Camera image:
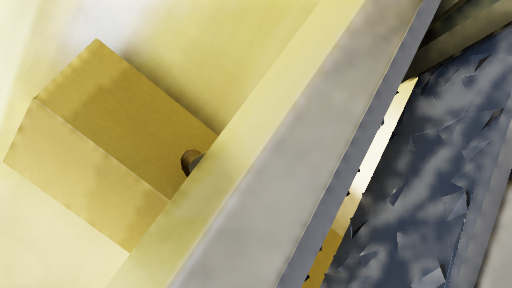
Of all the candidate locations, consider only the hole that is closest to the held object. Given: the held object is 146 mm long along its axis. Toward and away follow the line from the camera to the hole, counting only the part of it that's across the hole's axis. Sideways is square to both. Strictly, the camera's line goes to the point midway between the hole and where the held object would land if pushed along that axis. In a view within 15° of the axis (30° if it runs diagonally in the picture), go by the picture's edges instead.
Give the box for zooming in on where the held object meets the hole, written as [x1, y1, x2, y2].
[150, 110, 290, 250]
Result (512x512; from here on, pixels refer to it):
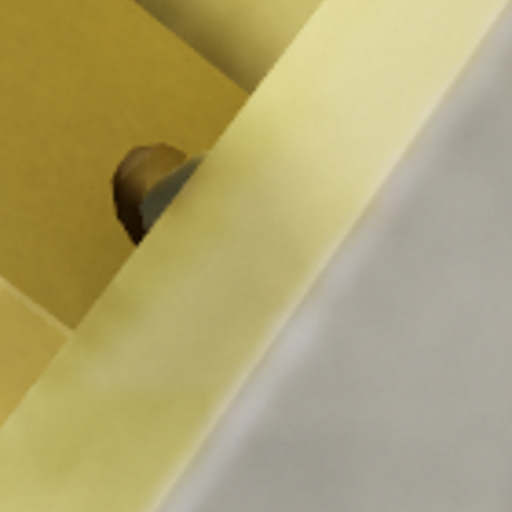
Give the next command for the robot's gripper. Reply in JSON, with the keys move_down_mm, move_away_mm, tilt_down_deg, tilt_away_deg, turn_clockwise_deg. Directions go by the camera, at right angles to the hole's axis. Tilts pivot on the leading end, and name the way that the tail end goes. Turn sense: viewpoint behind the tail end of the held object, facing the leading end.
{"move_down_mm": -2.0, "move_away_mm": 2.7, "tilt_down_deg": 0, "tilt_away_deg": 1, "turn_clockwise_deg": 0}
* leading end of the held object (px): x=217, y=260
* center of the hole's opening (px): x=205, y=232
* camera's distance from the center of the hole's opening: 13.2 cm
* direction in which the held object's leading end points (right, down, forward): [-0.52, 0.39, 0.76]
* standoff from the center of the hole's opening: 3 mm
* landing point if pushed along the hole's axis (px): x=196, y=275
